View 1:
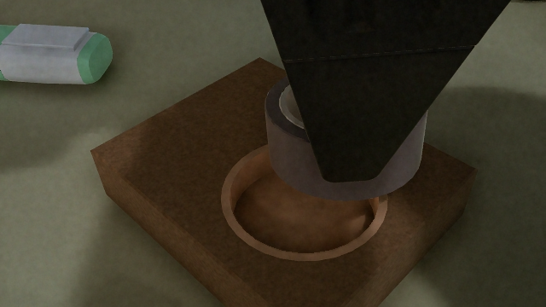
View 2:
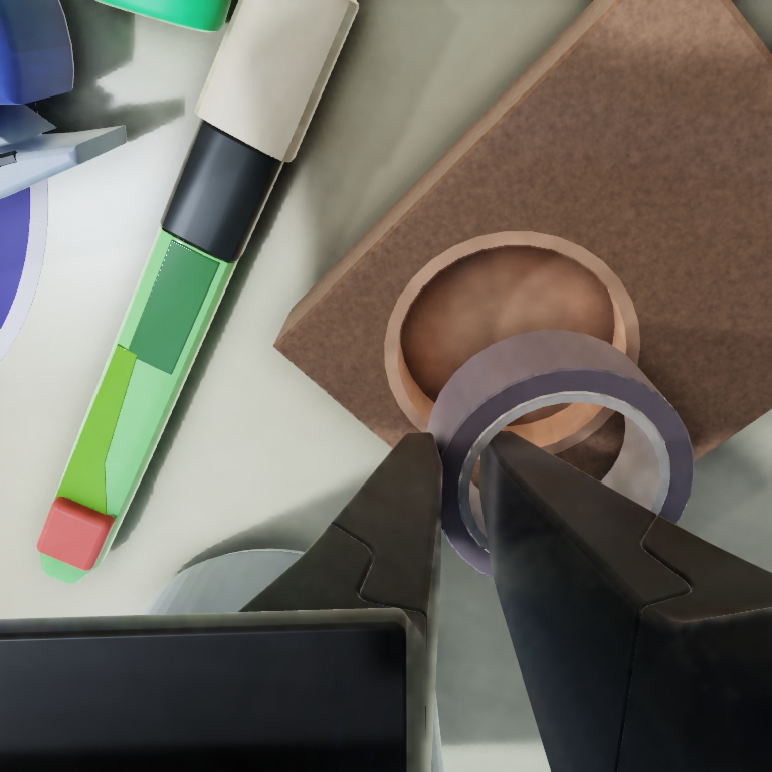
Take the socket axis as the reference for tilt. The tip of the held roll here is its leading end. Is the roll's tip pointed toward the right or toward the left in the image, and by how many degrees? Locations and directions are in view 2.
Toward the left, 6°

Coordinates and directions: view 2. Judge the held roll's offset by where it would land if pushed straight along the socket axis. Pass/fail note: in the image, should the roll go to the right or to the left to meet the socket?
To the left

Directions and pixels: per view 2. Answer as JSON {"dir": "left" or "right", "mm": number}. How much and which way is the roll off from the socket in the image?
{"dir": "right", "mm": 2}

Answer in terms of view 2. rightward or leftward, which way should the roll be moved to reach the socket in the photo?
leftward

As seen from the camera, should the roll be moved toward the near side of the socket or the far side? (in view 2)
near

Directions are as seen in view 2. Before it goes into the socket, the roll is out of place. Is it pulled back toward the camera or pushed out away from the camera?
Pushed out

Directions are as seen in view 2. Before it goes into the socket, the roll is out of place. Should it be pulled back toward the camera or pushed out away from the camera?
Pulled back
